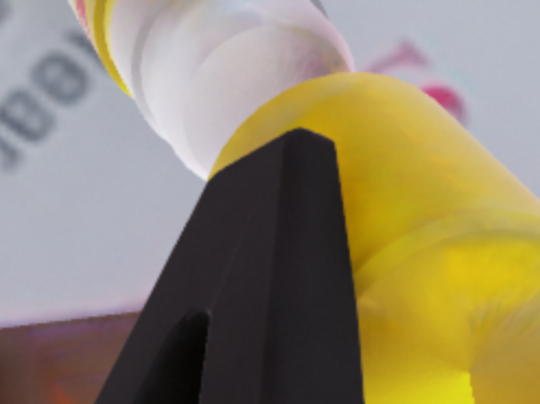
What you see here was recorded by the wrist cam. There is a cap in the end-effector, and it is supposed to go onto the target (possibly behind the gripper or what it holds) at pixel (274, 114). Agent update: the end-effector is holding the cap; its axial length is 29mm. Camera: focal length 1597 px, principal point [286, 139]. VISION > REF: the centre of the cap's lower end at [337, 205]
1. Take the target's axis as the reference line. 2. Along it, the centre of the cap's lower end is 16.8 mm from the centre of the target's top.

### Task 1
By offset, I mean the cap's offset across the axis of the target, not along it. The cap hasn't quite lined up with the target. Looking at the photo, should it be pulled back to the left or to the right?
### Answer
It should be pulled back to the left.
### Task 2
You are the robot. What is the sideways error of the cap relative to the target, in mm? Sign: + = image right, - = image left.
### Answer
+0.8 mm
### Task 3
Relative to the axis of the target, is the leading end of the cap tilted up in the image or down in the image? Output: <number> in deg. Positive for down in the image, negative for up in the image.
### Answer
0
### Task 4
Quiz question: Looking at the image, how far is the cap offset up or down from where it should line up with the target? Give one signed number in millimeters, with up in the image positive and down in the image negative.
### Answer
-1.9 mm
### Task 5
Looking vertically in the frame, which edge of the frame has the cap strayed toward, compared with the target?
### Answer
The bottom edge
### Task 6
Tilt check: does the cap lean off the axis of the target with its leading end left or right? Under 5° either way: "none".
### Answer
none
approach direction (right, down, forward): [-0.30, -0.40, 0.87]
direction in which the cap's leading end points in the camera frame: [-0.31, -0.39, 0.87]
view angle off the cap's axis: 33°
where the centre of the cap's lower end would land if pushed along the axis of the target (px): [281, 131]
